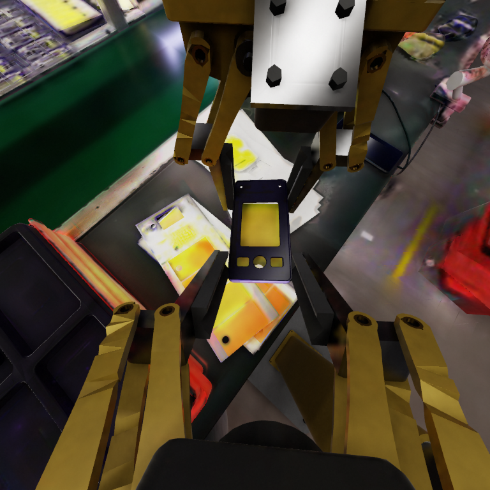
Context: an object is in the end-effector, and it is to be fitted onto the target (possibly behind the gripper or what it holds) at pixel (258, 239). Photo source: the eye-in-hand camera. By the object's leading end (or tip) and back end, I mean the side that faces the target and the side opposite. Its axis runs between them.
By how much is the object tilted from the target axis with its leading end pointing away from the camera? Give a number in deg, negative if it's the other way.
-4
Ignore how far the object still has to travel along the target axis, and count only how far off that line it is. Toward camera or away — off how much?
8 mm away from the camera.
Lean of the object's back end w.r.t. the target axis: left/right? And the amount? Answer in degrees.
Left, 6°
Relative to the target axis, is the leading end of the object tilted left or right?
Right
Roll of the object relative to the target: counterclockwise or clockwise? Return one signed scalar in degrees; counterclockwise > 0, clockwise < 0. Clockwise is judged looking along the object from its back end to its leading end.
0
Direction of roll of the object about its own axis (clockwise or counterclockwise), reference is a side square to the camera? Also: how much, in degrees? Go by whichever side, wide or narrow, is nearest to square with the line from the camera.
Counterclockwise, 1°
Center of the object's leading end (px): [260, 227]
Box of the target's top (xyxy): [233, 202, 283, 281]
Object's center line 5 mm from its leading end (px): [260, 225]
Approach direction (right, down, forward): [-0.01, 0.29, 0.96]
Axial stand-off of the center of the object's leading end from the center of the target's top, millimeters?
Hard to tell from this far: probably 2 to 20 mm. A closer look would settle it.
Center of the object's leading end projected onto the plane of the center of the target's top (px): [258, 232]
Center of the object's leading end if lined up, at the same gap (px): [259, 235]
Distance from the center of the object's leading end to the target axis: 8 mm
